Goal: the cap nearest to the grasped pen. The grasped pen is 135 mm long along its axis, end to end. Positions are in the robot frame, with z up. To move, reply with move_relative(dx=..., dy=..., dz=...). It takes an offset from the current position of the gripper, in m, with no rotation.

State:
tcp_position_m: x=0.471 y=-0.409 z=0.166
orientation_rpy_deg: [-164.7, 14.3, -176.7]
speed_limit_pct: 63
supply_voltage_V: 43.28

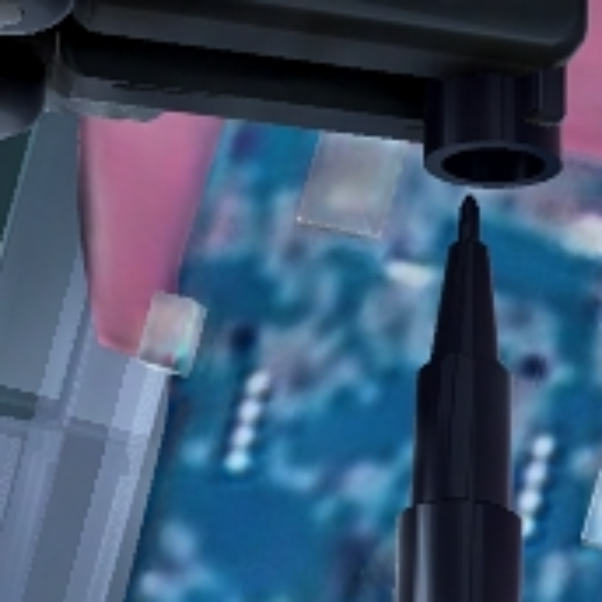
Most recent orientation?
[-164.7, 14.3, -176.7]
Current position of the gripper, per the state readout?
x=0.471 y=-0.409 z=0.166
